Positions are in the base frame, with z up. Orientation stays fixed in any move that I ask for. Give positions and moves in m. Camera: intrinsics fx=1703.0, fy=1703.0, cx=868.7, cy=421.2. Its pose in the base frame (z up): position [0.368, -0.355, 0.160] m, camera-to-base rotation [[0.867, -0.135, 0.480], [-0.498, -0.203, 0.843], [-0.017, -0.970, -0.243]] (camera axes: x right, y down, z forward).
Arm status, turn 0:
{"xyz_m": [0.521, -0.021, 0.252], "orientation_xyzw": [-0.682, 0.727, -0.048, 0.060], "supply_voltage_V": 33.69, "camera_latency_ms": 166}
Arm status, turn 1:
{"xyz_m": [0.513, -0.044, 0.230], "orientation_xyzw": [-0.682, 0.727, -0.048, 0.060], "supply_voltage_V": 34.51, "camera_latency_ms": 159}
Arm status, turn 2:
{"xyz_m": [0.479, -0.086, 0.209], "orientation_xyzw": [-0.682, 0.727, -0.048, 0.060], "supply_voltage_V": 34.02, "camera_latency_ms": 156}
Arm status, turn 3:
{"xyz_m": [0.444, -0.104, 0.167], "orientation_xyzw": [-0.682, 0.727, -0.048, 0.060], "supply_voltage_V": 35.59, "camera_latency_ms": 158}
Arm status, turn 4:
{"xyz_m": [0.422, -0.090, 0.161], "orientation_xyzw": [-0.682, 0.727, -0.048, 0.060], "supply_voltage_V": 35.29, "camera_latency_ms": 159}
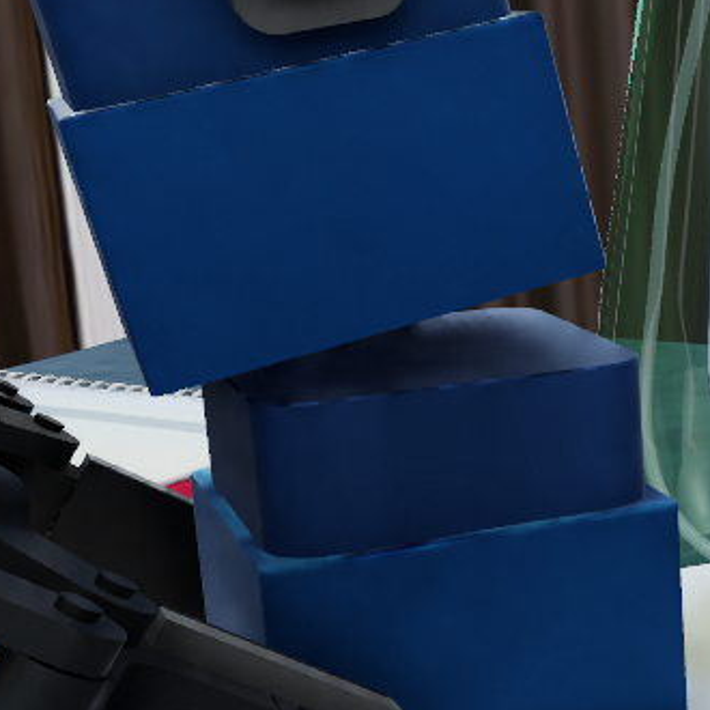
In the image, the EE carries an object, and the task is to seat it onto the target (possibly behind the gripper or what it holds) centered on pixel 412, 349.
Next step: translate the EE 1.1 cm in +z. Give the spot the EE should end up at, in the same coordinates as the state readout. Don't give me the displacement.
[0.422, -0.090, 0.172]
